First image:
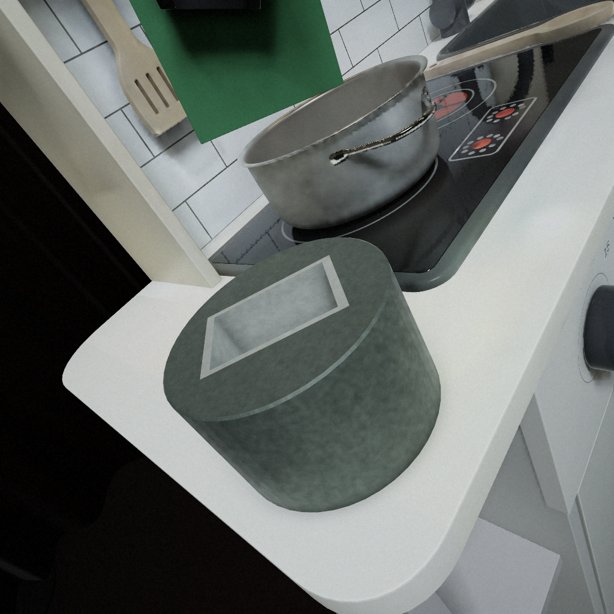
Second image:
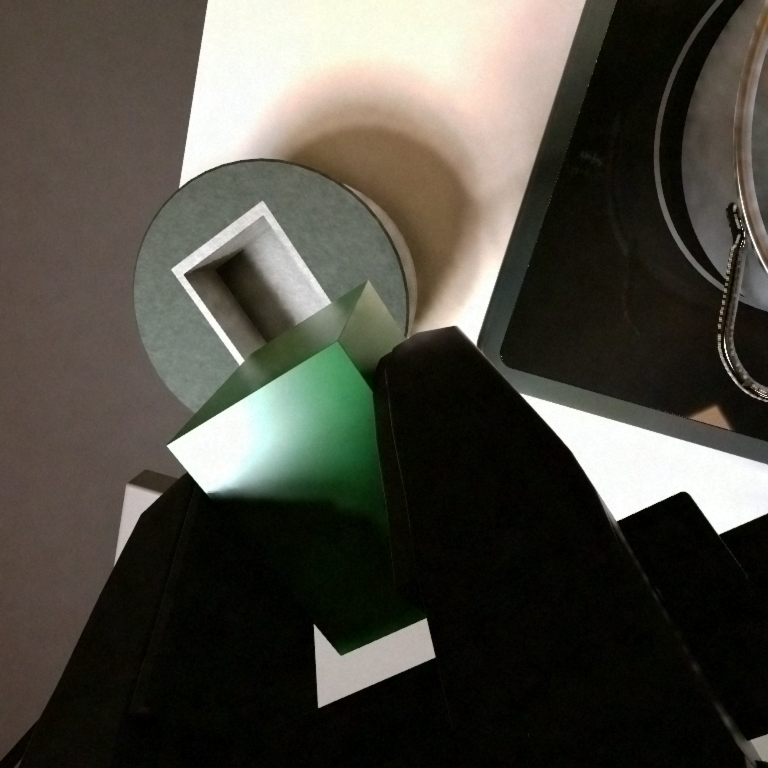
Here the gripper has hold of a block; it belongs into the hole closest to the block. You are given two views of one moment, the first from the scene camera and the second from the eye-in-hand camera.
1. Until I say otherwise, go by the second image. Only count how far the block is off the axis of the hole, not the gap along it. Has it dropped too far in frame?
Yes

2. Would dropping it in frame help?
No

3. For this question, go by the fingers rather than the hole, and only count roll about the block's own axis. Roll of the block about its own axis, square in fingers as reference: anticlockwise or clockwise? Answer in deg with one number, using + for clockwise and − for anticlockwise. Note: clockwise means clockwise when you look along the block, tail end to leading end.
1.1

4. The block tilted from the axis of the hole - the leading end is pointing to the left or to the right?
left

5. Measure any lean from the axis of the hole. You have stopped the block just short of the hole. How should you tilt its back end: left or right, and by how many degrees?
Left, 1.9°

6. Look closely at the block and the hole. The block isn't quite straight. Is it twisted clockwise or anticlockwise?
clockwise

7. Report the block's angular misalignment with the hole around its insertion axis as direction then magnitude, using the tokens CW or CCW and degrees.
CW 1.5

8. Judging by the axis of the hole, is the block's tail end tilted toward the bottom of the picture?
yes
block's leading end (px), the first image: [269, 105]
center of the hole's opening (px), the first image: [269, 312]
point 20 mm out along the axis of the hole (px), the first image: [233, 259]
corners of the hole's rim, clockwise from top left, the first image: [214, 317], [321, 261], [337, 306], [209, 370]
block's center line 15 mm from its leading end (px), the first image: [245, 45]
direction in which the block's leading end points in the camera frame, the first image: [0.35, 0.75, 0.56]
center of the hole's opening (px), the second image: [267, 309]
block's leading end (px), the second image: [366, 404]
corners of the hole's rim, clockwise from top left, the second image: [183, 274], [263, 214], [351, 345], [270, 397]
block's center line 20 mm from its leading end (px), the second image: [354, 455]
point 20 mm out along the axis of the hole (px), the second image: [241, 320]
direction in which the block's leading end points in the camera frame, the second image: [0.07, -0.36, 0.93]
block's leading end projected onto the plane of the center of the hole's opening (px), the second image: [389, 354]
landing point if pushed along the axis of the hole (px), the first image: [338, 241]
